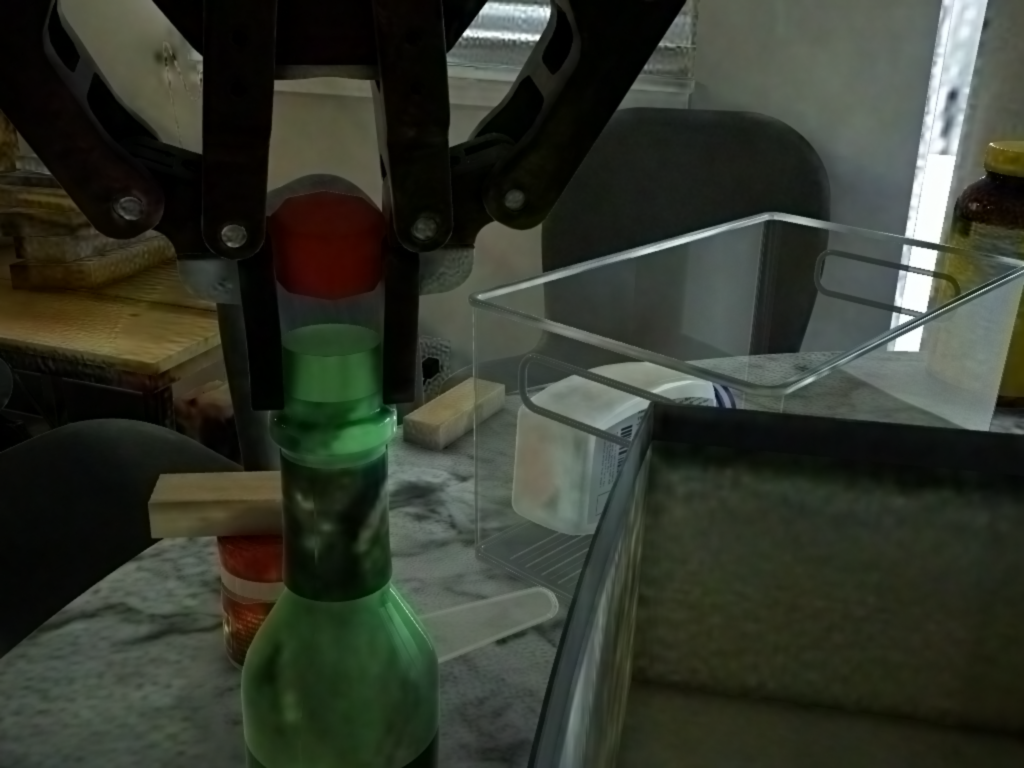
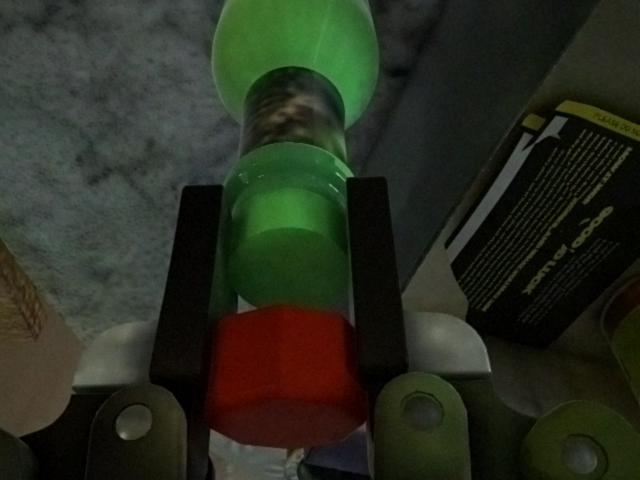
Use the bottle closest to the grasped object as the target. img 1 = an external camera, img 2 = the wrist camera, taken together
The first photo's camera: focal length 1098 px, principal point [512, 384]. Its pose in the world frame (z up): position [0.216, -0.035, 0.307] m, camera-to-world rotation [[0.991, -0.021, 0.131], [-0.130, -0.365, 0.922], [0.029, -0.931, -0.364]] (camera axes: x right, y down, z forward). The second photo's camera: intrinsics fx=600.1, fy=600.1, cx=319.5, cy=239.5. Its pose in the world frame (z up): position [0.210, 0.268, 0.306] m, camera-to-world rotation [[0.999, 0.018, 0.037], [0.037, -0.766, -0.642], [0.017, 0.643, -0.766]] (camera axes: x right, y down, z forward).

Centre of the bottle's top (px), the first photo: [331, 339]
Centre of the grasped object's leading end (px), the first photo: [328, 270]
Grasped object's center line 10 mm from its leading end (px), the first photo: [327, 228]
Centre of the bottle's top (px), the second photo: [289, 274]
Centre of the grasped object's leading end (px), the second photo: [287, 342]
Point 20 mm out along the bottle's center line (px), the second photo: [286, 364]
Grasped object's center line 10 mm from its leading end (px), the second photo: [286, 403]
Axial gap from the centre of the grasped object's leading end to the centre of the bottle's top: 1.55 cm
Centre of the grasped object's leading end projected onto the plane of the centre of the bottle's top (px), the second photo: [289, 275]
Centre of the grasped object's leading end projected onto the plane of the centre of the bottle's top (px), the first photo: [330, 339]
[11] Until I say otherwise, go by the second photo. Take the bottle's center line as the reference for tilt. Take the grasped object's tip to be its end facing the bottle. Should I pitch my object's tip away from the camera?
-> Yes.
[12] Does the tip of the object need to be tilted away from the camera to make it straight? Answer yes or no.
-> yes
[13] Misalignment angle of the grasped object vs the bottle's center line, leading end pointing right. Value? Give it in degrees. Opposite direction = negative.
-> -1
